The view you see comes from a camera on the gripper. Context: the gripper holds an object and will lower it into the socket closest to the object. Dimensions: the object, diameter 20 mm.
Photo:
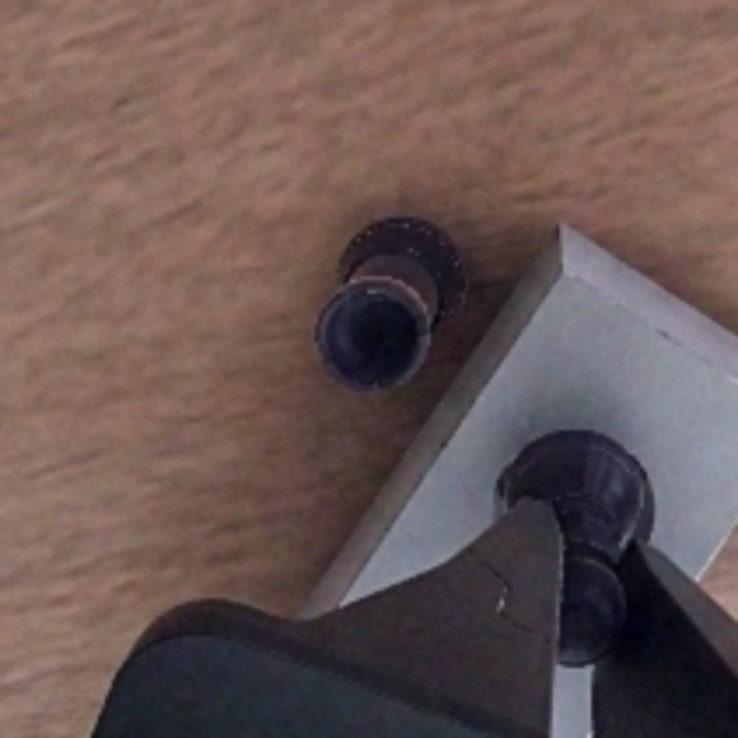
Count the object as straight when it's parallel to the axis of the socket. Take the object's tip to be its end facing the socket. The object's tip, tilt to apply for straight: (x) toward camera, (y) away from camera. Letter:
y

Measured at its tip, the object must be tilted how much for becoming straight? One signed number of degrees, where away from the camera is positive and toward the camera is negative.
+9°

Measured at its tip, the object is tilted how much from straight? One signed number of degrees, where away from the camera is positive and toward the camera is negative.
-9°

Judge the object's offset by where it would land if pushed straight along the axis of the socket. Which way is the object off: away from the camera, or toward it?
toward

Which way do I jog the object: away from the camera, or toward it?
away

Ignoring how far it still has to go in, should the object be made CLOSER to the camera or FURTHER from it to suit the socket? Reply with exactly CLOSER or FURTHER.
FURTHER
